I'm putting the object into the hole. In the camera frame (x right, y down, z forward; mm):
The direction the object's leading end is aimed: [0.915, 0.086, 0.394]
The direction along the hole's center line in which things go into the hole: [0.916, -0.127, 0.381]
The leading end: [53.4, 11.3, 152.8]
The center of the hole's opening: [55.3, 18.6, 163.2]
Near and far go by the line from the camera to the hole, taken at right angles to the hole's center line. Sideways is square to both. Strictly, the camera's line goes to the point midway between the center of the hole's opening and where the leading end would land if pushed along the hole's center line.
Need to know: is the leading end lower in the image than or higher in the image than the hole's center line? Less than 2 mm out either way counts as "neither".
Higher

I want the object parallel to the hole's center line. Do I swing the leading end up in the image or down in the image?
Up

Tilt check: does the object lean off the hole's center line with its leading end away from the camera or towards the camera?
Away

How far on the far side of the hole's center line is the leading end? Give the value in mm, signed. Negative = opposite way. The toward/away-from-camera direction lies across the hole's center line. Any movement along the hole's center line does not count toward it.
-10.4
